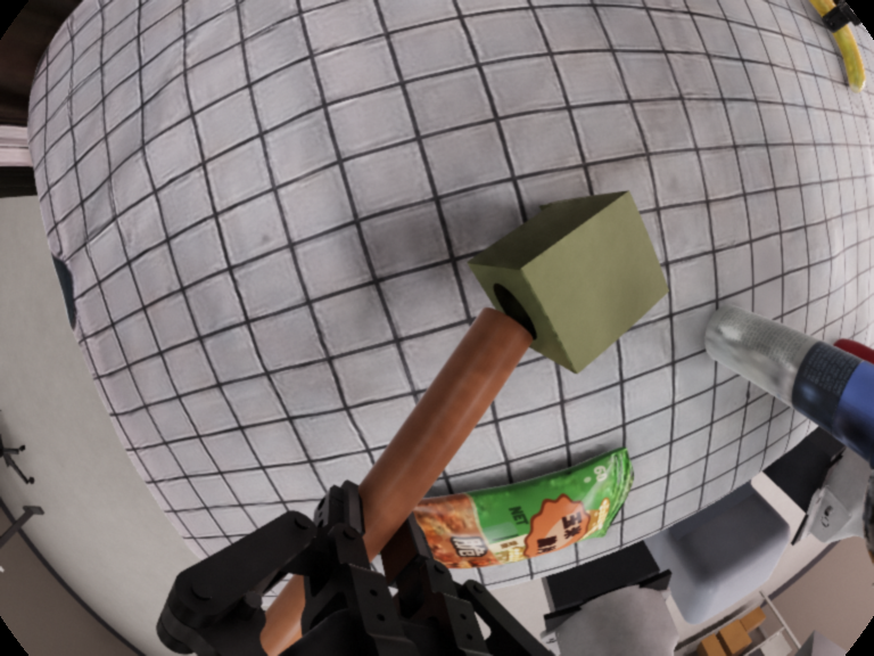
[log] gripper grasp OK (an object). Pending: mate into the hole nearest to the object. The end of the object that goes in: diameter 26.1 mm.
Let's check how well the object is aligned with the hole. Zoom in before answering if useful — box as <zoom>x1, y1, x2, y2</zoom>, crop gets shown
<zoom>340, 170, 630, 460</zoom>
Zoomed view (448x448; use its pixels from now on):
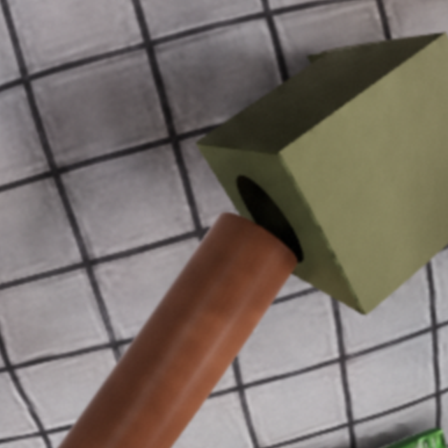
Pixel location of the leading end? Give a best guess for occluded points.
(260, 236)
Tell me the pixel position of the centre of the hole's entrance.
(269, 219)
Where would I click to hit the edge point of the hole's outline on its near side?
(280, 210)
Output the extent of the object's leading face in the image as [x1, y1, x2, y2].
[222, 209, 299, 262]
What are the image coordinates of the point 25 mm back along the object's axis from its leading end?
(210, 310)
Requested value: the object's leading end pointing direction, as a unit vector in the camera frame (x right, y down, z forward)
[0.57, -0.82, 0.07]
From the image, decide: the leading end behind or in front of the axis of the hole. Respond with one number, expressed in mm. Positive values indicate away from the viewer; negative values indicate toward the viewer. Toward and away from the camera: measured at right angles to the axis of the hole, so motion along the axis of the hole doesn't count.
2.3
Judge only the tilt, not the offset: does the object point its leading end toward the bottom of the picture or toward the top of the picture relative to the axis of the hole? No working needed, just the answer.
Up
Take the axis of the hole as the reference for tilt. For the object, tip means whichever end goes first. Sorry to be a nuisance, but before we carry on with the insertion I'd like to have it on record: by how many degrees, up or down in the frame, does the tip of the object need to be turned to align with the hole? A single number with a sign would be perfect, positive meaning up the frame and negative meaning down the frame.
-19°
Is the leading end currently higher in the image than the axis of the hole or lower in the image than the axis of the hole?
Lower
